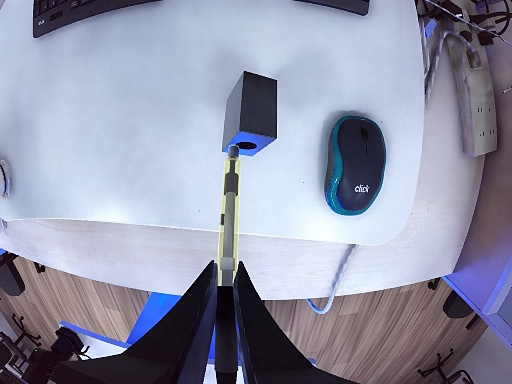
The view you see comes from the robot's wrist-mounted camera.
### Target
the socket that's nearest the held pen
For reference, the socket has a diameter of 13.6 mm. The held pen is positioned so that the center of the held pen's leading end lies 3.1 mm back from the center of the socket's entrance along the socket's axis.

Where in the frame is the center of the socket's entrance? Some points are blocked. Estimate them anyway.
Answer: (245, 145)
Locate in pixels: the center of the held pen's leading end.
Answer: (233, 147)
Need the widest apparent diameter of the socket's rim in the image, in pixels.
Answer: 22
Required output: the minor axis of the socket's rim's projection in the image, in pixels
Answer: 8
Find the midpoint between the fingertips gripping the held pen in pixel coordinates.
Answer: (228, 269)
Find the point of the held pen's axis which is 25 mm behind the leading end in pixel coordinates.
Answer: (231, 184)
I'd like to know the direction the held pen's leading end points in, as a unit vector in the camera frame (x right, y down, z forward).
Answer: [0.00, -0.89, 0.45]
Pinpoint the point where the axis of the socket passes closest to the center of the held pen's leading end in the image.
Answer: (245, 150)
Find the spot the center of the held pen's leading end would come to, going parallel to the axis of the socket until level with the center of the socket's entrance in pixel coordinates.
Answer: (234, 142)
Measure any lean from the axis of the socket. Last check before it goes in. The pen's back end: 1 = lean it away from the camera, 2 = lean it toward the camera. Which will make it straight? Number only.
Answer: 1
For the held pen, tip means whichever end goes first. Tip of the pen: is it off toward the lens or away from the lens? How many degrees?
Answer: Away from the lens, 18°
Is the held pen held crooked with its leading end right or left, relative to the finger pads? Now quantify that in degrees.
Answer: 0°
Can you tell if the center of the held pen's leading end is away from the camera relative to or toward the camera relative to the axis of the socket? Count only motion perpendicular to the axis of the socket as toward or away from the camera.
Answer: Toward
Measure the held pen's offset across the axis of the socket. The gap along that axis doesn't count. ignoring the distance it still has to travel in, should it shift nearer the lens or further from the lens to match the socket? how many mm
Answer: further from the lens, 5 mm
